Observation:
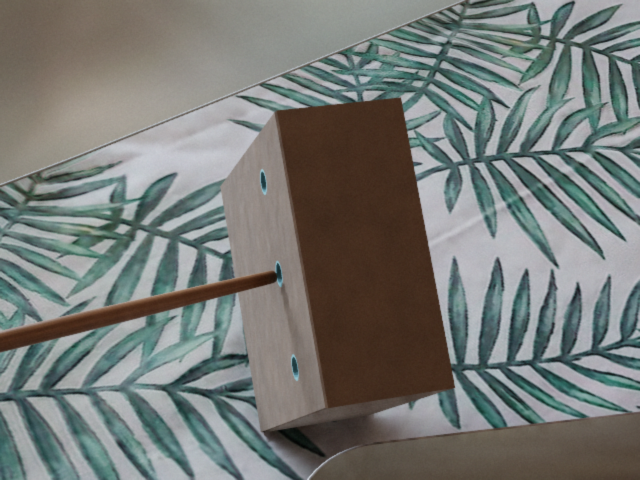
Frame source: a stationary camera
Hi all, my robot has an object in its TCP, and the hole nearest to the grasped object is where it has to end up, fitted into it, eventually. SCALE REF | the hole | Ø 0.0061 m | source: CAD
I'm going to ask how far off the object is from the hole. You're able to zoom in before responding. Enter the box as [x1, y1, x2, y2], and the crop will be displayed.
[190, 220, 300, 330]
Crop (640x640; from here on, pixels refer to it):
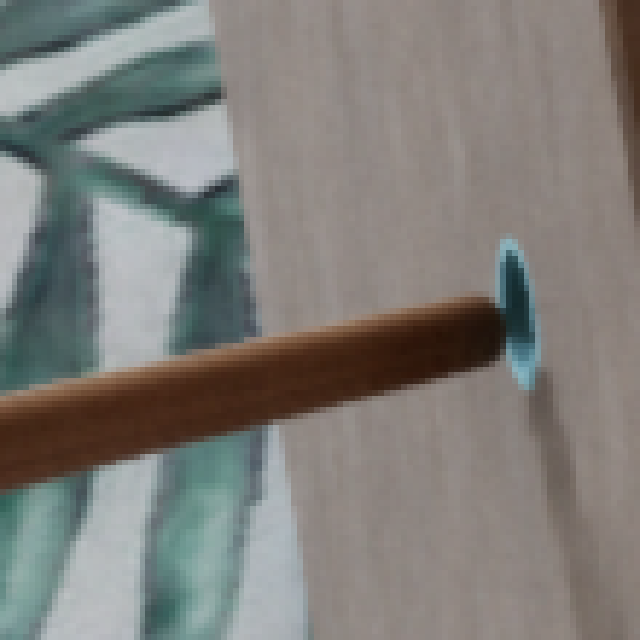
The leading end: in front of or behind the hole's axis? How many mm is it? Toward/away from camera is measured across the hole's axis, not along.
0.2 mm in front
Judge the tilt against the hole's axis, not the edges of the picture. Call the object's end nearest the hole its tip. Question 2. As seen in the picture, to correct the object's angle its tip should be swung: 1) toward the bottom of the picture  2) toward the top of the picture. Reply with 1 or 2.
1
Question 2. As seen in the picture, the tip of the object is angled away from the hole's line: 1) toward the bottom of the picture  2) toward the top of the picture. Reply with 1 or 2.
2
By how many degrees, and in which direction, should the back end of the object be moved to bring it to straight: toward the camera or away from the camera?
11°, away from the camera
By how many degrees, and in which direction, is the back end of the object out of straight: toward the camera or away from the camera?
11°, toward the camera
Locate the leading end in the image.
(498, 325)
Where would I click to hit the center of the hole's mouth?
(517, 313)
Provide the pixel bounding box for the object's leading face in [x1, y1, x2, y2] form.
[481, 288, 515, 362]
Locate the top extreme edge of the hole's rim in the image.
(509, 250)
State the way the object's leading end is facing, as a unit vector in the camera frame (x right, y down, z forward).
[0.88, -0.20, 0.43]
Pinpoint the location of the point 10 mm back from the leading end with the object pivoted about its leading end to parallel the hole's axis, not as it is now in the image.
(297, 352)
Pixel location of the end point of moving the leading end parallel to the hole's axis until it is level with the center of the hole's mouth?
(519, 322)
